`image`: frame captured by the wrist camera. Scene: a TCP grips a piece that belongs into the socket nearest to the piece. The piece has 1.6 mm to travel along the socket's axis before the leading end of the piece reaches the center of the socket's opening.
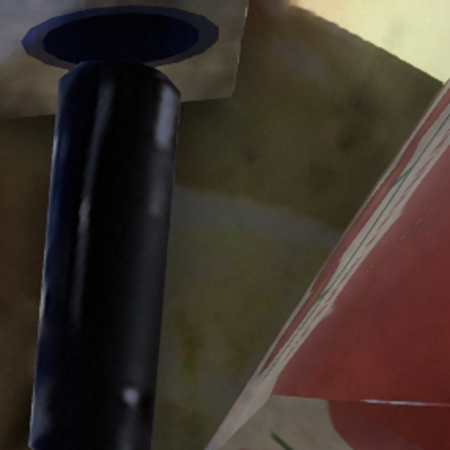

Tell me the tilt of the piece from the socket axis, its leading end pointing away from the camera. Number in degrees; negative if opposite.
+1
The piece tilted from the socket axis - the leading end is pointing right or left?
right
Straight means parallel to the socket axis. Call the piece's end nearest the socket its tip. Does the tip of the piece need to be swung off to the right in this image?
No.
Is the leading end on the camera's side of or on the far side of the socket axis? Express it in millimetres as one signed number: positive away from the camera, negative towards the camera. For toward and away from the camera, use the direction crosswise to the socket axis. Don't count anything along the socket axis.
+6.4
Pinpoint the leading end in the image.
[120, 73]
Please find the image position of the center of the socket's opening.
[120, 41]
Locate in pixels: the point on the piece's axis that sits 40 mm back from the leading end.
[92, 372]
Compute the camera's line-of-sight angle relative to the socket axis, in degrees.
67 degrees
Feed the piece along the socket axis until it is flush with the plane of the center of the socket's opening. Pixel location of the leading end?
[120, 61]
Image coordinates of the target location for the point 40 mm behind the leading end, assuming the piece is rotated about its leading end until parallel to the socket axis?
[136, 373]
